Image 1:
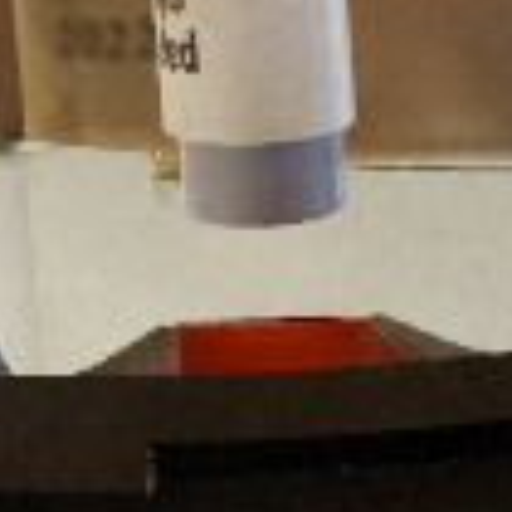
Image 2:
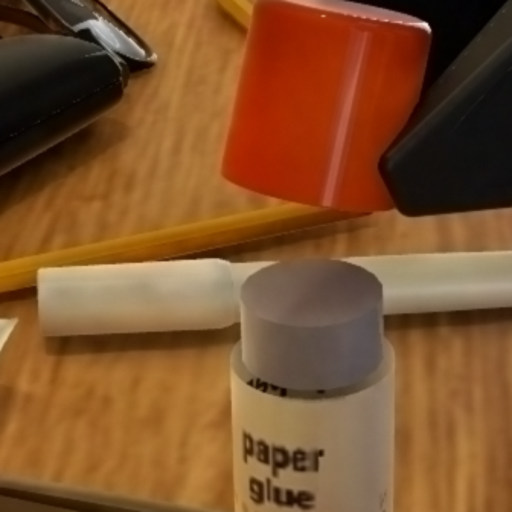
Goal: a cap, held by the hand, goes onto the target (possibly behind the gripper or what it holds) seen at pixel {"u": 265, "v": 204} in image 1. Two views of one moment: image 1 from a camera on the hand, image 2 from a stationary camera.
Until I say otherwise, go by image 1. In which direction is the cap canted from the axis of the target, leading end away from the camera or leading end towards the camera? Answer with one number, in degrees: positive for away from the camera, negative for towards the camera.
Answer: 20
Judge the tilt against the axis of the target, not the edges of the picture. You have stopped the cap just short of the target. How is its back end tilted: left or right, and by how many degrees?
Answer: Left, 2°
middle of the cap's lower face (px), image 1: (271, 320)
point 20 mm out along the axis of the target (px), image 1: (272, 339)
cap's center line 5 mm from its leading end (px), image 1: (272, 355)
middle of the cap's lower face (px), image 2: (308, 189)
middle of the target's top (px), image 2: (311, 291)
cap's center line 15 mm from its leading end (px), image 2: (327, 90)
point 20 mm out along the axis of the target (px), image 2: (308, 172)
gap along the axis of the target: 17 mm
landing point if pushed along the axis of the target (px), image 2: (310, 291)
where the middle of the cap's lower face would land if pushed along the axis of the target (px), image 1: (264, 204)
